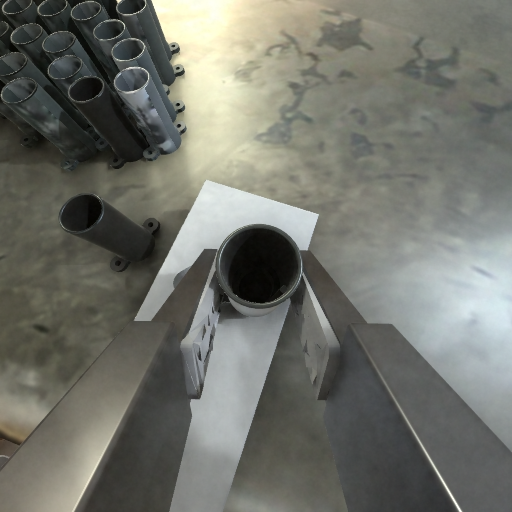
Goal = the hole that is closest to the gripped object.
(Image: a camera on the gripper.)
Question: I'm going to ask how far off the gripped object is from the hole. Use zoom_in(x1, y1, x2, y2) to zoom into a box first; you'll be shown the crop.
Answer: zoom_in(120, 160, 380, 420)
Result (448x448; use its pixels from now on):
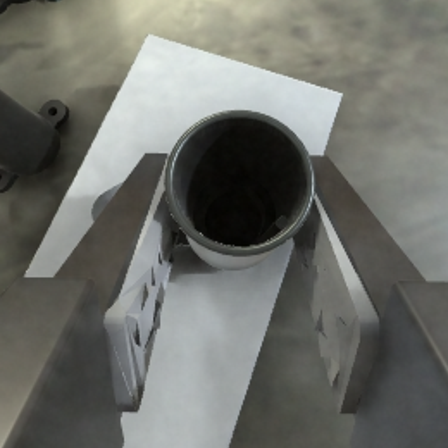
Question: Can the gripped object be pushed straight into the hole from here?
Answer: No. Tilt the gripped object's back end 4 deg left, pivoting on its leading end. Shift the gripped object 17 mm left and 6 mm up in the image. Then push it straight in.
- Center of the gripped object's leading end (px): (232, 223)
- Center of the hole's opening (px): (172, 203)
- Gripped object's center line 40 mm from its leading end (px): (239, 186)
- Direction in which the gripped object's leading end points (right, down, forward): [-0.03, 0.29, 0.96]
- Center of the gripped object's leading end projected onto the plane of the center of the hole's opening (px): (233, 224)
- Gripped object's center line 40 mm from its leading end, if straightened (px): (221, 188)
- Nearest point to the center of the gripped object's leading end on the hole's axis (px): (169, 201)
